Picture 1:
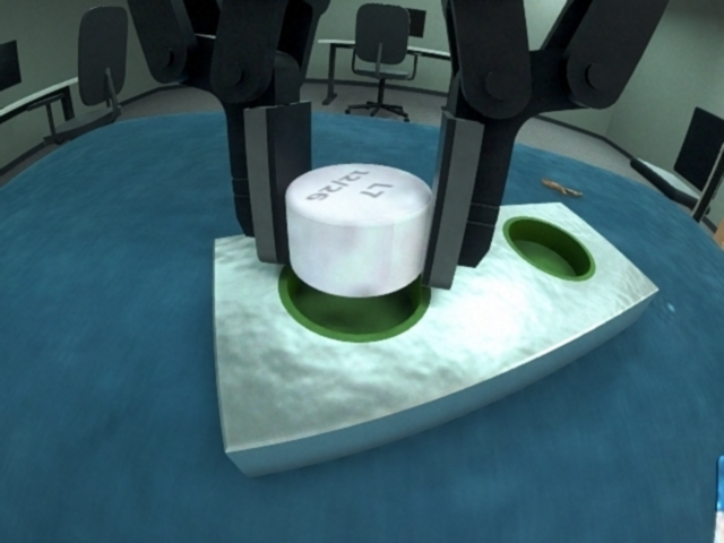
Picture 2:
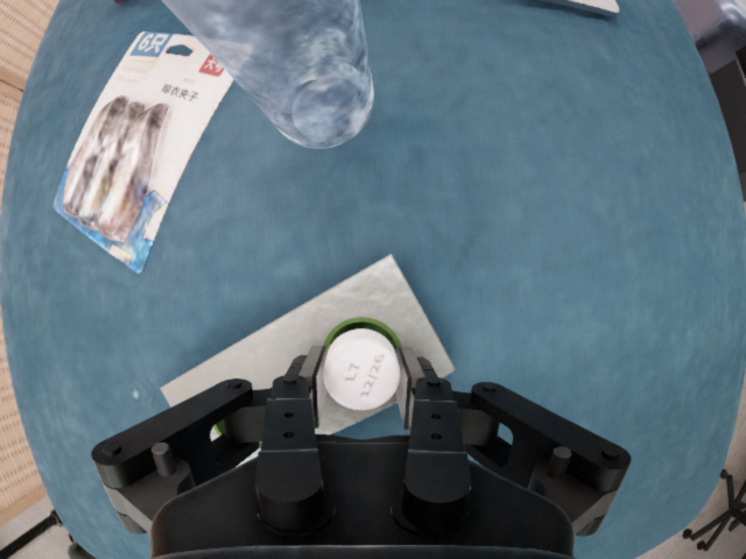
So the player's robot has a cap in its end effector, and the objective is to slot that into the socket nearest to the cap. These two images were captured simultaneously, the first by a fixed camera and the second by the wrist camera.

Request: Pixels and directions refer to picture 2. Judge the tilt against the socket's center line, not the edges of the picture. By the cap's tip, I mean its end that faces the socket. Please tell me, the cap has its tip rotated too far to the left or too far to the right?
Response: Too far to the left.

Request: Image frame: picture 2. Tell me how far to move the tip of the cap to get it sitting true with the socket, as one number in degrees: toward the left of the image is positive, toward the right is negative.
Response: -4°

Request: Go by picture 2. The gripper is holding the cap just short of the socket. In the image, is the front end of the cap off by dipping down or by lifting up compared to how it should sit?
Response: up

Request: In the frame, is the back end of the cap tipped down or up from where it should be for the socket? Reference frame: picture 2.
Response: down
